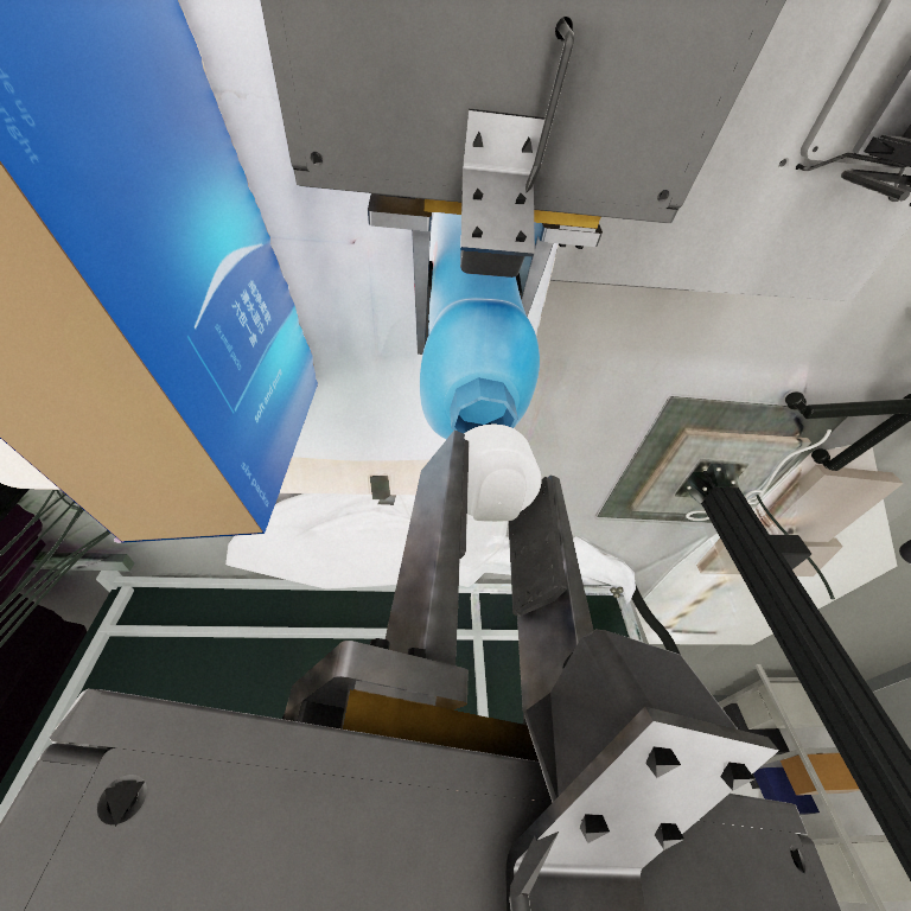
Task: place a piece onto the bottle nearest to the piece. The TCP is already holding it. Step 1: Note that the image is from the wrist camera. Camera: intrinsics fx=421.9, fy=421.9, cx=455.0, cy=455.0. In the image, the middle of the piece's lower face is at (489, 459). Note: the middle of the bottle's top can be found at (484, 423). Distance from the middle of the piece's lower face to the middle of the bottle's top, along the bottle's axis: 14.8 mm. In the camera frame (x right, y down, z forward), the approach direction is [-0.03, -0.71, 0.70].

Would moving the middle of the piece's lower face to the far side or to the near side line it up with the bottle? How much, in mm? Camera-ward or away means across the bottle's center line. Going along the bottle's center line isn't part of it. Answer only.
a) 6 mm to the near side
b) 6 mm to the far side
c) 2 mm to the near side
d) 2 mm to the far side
a
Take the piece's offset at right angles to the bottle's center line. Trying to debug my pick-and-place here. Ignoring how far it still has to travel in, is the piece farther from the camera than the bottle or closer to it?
Farther
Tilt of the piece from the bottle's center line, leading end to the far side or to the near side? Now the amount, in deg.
far side, 9.8°
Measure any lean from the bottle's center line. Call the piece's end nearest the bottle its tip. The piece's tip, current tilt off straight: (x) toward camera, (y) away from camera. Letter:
y
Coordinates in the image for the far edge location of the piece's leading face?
(494, 490)
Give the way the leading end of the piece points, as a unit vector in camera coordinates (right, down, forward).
[-0.07, -0.58, 0.81]
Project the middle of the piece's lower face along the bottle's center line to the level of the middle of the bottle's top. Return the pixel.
(486, 433)
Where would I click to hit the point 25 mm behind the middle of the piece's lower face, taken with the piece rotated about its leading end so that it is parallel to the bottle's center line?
(496, 513)
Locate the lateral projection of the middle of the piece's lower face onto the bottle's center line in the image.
(487, 449)
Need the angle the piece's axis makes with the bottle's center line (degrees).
10.4°
